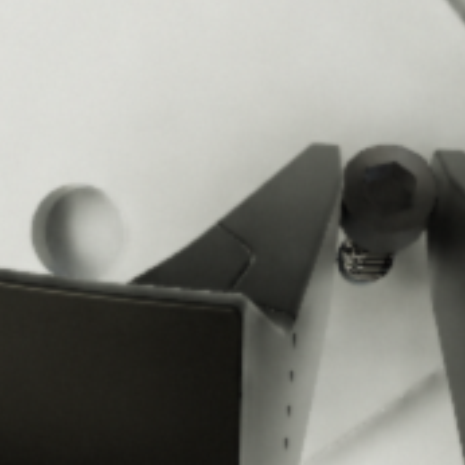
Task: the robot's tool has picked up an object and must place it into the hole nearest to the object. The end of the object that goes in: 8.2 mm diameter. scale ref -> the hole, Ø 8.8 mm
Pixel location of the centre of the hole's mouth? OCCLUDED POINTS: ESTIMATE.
(363, 258)

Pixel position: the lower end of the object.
(367, 257)

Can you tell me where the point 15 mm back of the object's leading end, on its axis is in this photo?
(378, 223)

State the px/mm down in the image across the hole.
5.9

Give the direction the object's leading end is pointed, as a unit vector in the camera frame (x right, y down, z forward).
[0.01, 0.57, 0.82]

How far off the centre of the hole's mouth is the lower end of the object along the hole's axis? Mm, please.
Can't tell exactly when looking along the axis: about 0 to 12 mm. A side view would help.

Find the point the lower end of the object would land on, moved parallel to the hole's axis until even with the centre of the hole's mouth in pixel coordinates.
(365, 256)

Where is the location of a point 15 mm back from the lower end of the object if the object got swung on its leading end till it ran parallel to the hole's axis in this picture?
(375, 260)

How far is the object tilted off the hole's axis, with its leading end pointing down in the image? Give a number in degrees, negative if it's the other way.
+21

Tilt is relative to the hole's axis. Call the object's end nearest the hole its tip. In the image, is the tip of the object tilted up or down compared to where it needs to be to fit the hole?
down
